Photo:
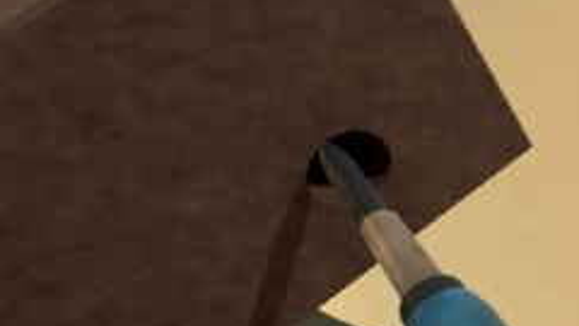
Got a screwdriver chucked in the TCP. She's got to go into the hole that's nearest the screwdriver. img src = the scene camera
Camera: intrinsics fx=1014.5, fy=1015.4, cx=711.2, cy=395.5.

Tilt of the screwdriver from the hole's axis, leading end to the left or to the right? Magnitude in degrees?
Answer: right, 3°
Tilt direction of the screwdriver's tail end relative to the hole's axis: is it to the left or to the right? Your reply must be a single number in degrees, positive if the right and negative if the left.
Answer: -3
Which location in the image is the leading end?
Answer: [325, 147]
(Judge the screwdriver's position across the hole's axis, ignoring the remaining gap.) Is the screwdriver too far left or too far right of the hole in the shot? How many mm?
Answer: Left, 0.7 mm
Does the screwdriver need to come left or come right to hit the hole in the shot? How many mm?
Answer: Right, 0.7 mm
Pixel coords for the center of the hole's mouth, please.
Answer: [349, 168]
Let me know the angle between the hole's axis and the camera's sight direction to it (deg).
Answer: 43°
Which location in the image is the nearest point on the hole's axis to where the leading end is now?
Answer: [355, 176]
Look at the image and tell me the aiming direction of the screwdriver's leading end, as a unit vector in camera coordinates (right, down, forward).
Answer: [-0.57, -0.69, 0.45]
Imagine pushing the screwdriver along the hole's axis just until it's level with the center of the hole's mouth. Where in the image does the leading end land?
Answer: [319, 139]
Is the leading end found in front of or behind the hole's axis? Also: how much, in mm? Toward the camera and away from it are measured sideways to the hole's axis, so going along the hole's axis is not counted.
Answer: in front, 6.6 mm
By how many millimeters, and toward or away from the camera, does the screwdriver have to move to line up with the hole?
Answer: 6.6 mm away from the camera.
